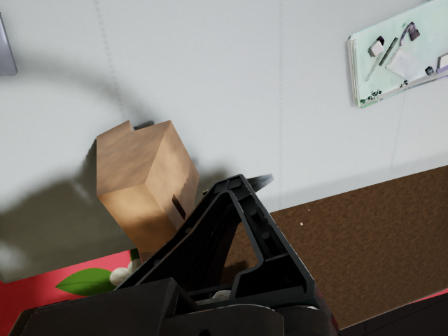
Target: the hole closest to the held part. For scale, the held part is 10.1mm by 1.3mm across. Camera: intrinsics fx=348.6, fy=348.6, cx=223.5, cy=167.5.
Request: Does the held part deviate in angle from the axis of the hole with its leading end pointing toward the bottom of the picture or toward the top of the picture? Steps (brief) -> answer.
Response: Leading end at (206, 199)
30 mm back along its center line: (270, 178)
If it were straight, that would be at (272, 184)
The difference has a component of 6.6 px toward the top of the picture
At about 2.36 px/mm, that's 6.6 / 2.36 = 2.8 mm
Its back end leans asin(2.8 / 30) = 5° that way, so its leading end points toward the bottom of the picture
Final answer: down
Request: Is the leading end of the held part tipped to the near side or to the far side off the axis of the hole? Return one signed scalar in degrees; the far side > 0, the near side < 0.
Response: 0
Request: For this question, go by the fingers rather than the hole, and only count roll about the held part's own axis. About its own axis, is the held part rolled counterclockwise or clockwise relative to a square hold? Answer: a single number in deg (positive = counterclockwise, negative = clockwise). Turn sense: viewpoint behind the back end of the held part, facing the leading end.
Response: 1
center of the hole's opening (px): (179, 207)
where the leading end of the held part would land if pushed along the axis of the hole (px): (180, 205)
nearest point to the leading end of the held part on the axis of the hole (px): (206, 201)
